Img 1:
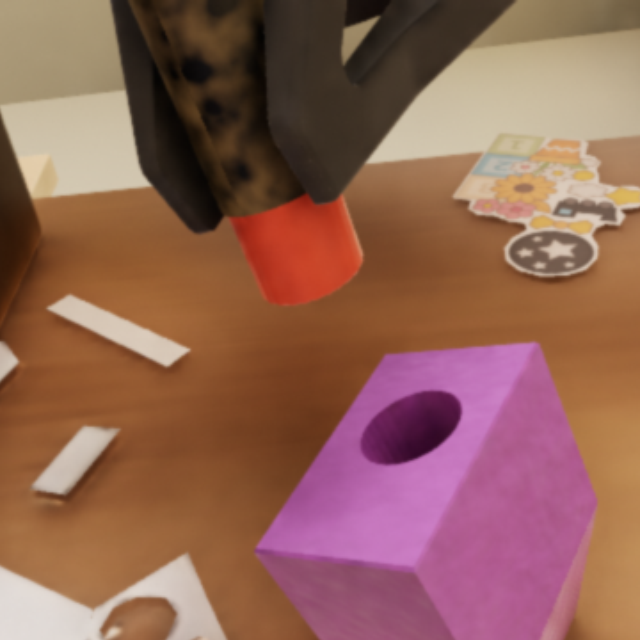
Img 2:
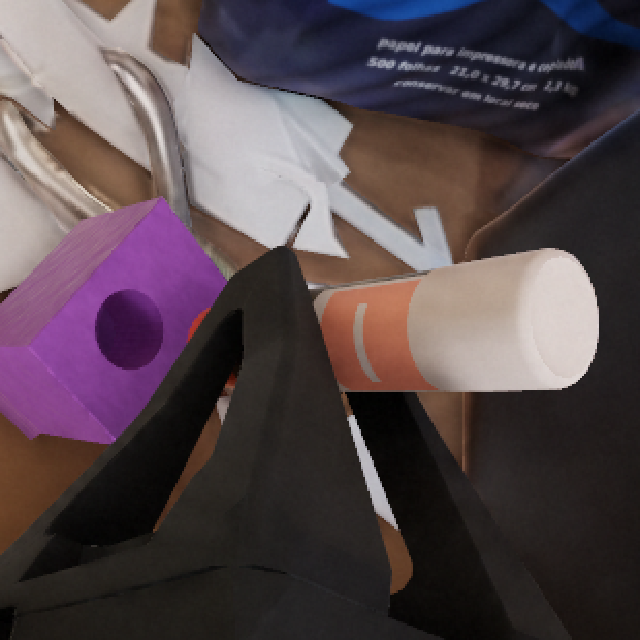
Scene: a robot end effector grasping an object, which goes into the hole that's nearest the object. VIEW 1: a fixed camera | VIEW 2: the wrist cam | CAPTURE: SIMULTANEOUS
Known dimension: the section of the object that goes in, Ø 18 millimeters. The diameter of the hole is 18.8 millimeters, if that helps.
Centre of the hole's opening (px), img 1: [409, 426]
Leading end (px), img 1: [313, 279]
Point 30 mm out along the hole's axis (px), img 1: [334, 281]
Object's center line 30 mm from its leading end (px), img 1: [236, 81]
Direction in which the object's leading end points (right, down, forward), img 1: [0.35, 0.73, 0.59]
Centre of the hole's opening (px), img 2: [130, 329]
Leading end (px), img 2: [220, 345]
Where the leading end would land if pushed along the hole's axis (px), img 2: [139, 348]
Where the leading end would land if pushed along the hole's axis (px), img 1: [390, 421]

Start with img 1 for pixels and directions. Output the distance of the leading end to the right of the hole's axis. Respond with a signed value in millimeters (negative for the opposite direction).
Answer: -2.6

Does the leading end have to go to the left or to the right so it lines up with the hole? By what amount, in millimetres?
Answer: Right, 2.6 mm

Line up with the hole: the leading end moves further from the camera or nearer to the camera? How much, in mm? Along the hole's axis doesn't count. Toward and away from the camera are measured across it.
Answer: Nearer, 4.4 mm

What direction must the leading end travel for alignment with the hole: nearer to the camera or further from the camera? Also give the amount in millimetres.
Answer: Nearer, 4.4 mm

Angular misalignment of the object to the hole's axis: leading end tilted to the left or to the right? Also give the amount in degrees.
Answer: Left, 7 degrees
